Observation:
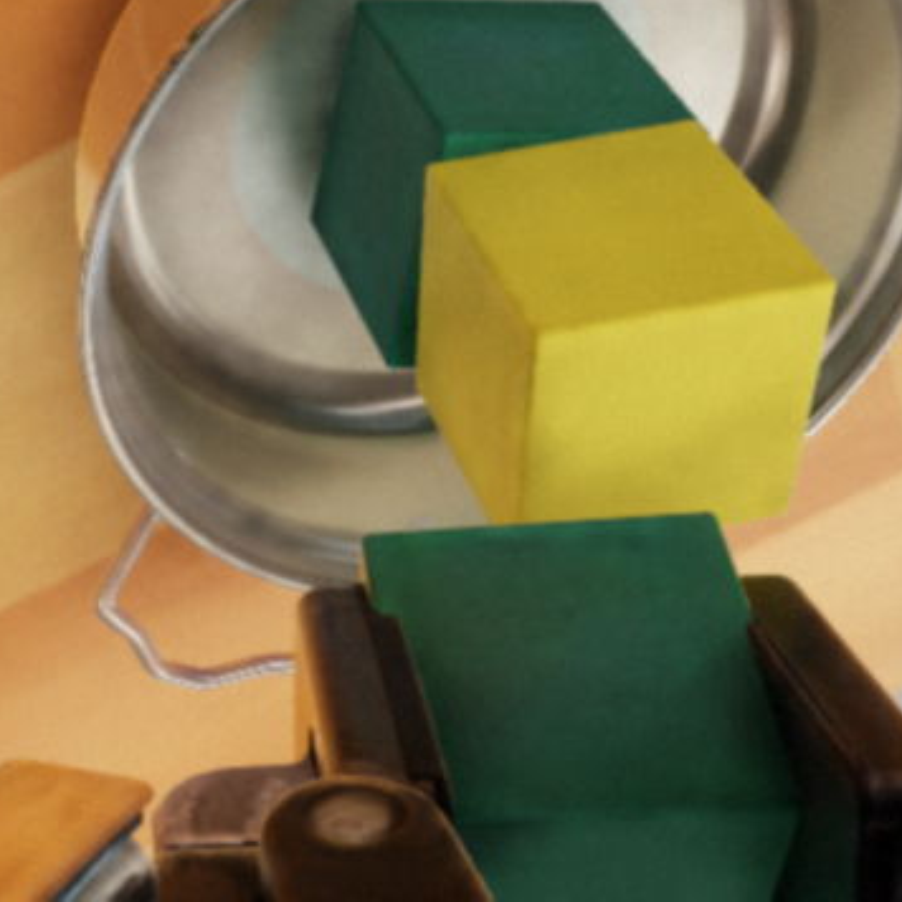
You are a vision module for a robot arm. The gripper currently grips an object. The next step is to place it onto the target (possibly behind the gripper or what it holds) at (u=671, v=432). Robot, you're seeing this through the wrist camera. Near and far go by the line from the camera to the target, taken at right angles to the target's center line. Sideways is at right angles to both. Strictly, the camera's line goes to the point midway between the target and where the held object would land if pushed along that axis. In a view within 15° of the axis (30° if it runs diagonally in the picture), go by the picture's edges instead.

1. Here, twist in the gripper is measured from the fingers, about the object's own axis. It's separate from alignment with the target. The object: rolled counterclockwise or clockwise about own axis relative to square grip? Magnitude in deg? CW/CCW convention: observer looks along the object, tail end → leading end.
2° counterclockwise

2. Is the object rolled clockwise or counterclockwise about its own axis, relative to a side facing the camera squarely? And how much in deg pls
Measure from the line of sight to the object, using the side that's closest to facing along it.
13° clockwise

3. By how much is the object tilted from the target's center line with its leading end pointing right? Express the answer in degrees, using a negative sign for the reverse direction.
11

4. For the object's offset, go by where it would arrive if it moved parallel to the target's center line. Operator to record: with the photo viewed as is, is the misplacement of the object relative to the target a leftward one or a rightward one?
Leftward

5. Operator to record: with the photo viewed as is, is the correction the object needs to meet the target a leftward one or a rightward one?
Rightward
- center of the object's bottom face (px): [524, 636]
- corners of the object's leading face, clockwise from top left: [359, 530], [716, 506], [672, 732], [352, 753]
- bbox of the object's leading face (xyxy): [352, 506, 716, 753]
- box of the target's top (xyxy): [512, 280, 842, 573]
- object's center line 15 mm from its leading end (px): [559, 778]
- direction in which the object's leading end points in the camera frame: [-0.04, -0.65, 0.76]
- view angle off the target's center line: 49°
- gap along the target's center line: 17.9 mm
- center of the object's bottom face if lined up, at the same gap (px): [759, 563]
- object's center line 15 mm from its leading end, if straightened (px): [593, 769]
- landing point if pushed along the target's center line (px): [453, 500]
